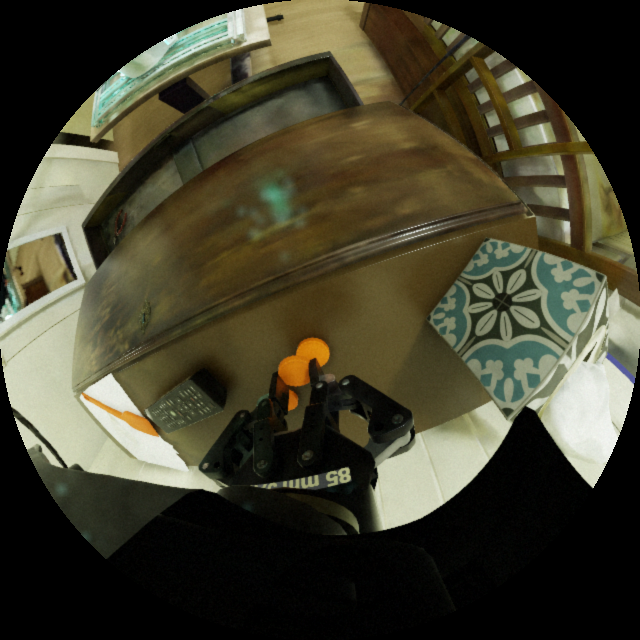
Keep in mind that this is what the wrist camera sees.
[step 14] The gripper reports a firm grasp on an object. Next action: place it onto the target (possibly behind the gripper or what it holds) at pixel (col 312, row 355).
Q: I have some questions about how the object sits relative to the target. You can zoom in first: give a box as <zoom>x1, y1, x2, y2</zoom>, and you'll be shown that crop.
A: <zoom>230, 310, 350, 430</zoom>
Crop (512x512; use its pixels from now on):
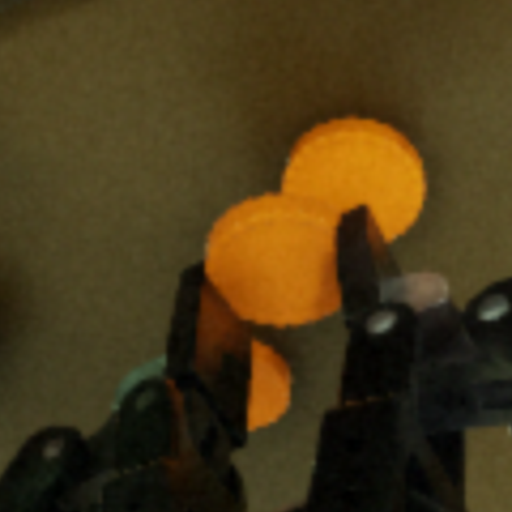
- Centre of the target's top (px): (353, 193)
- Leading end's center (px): (283, 251)
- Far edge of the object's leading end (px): (277, 305)
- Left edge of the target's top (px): (282, 184)
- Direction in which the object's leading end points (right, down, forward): [-0.12, -0.49, 0.86]
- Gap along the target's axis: 21.0 mm
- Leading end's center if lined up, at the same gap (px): (349, 250)
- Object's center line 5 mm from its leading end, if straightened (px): (280, 266)
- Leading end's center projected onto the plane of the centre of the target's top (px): (292, 195)
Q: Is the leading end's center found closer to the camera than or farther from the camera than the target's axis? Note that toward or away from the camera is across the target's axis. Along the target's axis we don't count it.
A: Farther
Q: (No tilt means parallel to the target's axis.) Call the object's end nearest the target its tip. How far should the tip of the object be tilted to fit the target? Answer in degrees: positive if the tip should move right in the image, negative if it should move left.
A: +8°
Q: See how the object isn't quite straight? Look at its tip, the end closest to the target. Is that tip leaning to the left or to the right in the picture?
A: Left
